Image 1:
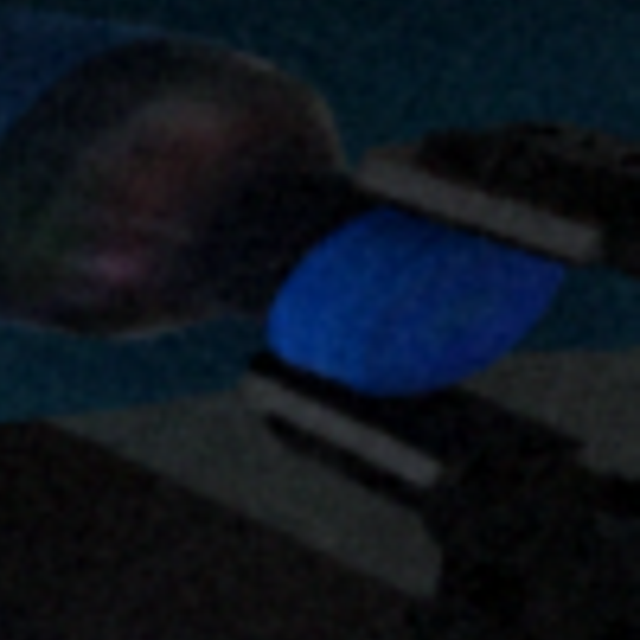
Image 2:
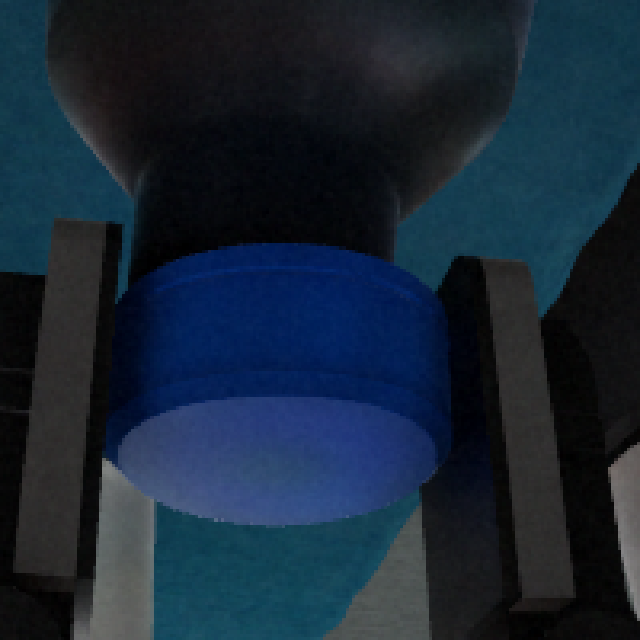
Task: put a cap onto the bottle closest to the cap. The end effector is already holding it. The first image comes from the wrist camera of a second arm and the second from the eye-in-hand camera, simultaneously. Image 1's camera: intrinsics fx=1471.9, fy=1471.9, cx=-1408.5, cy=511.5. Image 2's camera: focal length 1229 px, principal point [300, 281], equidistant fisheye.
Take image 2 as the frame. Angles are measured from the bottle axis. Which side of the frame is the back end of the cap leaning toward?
Right

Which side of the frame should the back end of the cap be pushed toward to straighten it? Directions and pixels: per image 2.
Left

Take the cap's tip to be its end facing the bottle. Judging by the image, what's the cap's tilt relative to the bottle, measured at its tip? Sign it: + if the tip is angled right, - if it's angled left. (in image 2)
-5°

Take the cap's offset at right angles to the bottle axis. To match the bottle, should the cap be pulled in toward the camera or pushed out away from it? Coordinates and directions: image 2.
Pushed out

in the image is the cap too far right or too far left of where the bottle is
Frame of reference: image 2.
too far right

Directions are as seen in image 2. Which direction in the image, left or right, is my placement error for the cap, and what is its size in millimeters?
Right, 2.4 mm
